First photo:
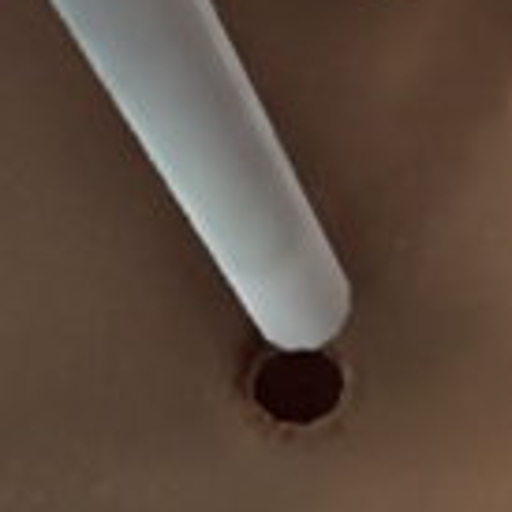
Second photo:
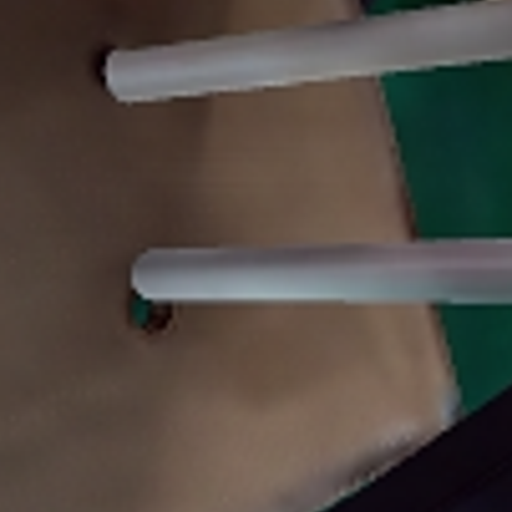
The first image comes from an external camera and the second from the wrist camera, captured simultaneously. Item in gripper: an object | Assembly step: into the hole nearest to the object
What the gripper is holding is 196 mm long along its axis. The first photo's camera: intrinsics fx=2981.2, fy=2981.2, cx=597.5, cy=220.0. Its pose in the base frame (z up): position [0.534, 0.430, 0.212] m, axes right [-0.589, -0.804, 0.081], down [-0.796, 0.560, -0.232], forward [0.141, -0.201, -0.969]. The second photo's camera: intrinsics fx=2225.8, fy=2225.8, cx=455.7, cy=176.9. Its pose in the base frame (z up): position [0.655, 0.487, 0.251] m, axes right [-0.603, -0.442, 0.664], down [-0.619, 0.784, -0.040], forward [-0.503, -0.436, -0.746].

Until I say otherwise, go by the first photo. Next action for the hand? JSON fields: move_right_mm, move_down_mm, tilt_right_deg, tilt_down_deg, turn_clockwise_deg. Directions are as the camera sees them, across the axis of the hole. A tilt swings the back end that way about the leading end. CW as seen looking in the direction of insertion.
{"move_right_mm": -0.2, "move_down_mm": 3.4, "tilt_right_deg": 7, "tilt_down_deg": 2, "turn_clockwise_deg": 0}
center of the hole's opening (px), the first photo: (298, 377)
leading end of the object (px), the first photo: (302, 305)
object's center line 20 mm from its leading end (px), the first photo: (237, 189)
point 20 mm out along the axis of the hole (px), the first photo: (289, 290)
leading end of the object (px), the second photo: (150, 274)
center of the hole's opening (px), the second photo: (152, 309)
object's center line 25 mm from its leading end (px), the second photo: (281, 273)
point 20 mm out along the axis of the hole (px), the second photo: (278, 309)
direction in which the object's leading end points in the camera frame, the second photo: [-0.57, 0.04, 0.82]
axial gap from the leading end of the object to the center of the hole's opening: 0.8 mm
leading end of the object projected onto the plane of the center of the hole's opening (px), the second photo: (145, 274)
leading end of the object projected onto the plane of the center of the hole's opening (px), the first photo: (303, 308)
